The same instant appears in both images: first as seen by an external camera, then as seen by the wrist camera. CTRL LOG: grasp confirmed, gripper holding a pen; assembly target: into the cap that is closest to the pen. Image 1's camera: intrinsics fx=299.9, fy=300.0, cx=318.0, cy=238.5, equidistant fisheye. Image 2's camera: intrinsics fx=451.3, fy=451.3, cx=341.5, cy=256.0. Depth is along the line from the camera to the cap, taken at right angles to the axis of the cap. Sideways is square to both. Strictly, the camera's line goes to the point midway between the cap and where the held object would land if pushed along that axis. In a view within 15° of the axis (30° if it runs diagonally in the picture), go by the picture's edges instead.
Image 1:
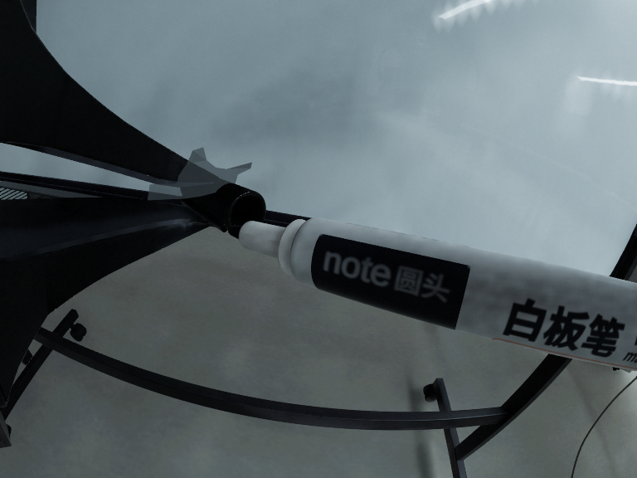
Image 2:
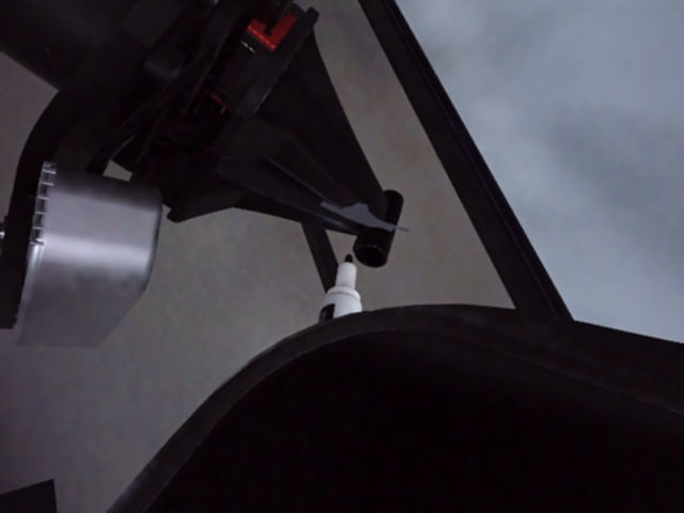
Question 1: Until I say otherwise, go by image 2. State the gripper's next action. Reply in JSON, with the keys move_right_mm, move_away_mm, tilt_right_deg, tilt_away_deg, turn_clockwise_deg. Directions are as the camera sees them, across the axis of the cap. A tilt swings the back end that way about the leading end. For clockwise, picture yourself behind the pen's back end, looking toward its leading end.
{"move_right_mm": 8.3, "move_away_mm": -0.5, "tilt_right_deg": -10, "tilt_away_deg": 8, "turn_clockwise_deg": 0}
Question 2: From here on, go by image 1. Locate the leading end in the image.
[229, 229]
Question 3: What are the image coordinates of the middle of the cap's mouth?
[247, 214]
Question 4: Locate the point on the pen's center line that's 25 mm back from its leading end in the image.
[303, 249]
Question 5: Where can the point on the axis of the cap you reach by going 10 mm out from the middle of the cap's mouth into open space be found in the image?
[269, 226]
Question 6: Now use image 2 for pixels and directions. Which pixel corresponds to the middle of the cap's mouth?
[370, 256]
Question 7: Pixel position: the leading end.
[349, 254]
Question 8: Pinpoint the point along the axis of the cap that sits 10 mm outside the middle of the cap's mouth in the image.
[363, 274]
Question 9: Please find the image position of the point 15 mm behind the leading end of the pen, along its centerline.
[345, 281]
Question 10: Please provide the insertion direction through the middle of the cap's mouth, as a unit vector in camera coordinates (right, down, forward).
[0.31, -0.73, 0.61]
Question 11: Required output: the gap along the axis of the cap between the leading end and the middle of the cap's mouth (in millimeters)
3
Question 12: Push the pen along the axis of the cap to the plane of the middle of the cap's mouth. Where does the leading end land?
[351, 250]
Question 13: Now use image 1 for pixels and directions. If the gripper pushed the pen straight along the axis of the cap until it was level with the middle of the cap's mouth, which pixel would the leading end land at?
[224, 226]
